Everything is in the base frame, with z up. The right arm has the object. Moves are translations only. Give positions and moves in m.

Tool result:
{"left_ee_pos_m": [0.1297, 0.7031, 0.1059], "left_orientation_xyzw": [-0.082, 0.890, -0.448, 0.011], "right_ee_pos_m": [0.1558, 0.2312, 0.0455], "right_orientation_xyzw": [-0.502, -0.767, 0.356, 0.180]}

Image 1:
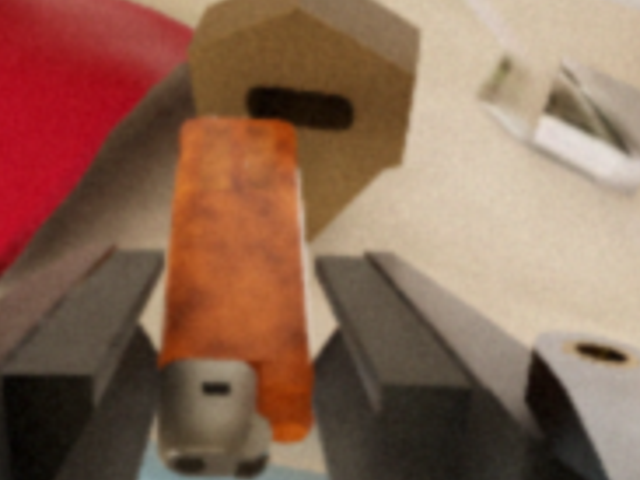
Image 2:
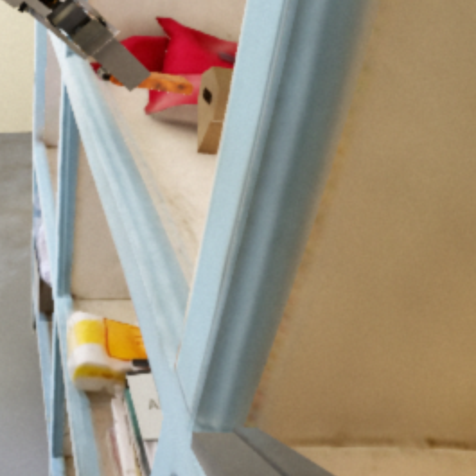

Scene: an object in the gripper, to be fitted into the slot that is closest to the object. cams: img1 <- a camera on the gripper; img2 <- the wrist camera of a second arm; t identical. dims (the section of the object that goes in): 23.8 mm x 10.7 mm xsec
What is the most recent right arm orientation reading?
[-0.502, -0.767, 0.356, 0.180]

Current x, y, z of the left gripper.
[0.1297, 0.7031, 0.1059]
